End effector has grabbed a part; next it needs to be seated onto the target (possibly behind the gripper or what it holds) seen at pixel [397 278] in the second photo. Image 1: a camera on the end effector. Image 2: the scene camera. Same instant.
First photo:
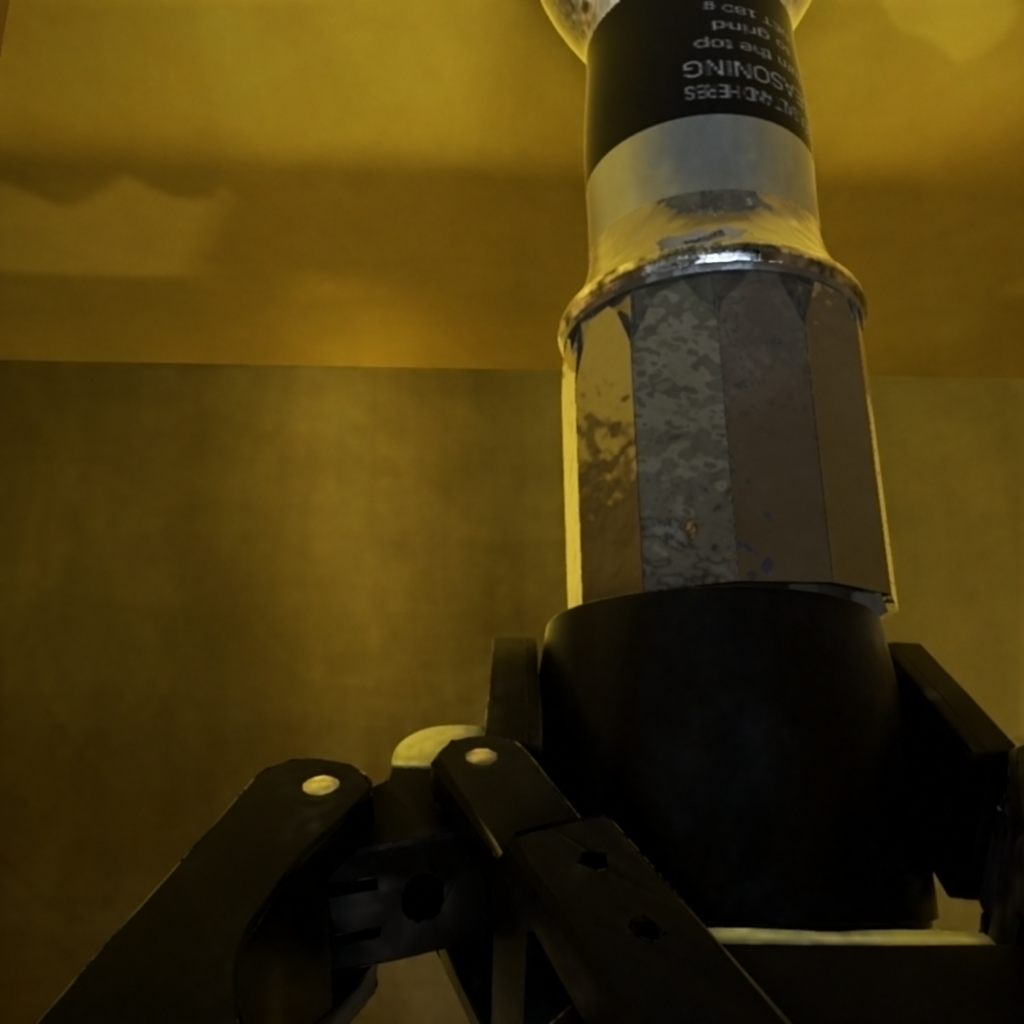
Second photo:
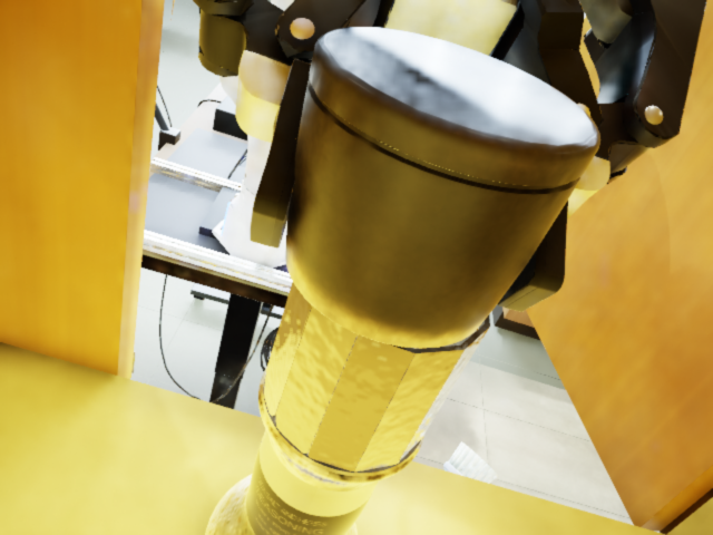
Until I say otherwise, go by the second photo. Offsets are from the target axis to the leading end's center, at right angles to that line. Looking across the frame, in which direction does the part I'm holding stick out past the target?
To the left.
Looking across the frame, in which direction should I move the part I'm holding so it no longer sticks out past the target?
To the right.
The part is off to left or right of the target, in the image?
Left
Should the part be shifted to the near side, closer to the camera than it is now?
No
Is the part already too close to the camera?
Yes
